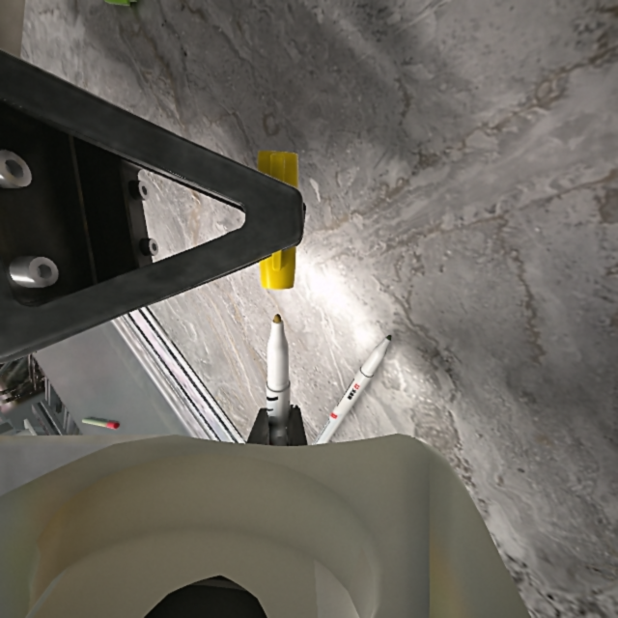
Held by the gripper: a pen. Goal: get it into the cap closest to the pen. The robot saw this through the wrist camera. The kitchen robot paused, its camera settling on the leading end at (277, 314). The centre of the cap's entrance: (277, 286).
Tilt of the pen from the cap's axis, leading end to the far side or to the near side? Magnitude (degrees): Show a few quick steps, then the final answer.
Leading end at (277, 314)
50 mm back along its center line: (278, 413)
If it were straight, that would be at (277, 432)
The difference has a component of 17.6 px to the far side
At about 1.67 px/mm, that's 17.6 / 1.67 = 10.5 mm
Its tail end leans asin(10.5 / 50) = 12° that way, so its leading end points to the near side
=> 12° to the near side

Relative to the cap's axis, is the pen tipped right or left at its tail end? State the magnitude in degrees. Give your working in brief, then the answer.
Leading end at (277, 314)
50 mm back along its center line: (278, 413)
If it were straight, that would be at (277, 432)
The difference has a component of 1.2 px right
At about 2.38 px/mm, that's 1.2 / 2.38 = 0.5 mm
Its tail end leans asin(0.5 / 50) = 1° that way, so its leading end points left
=> 1° right

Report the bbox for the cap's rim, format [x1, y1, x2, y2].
[263, 284, 291, 289]

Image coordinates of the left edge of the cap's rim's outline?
(263, 286)

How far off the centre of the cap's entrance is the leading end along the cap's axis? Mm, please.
9.8 mm

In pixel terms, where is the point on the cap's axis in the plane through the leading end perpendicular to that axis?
(277, 314)

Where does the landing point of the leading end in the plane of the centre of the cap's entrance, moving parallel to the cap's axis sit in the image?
(277, 286)
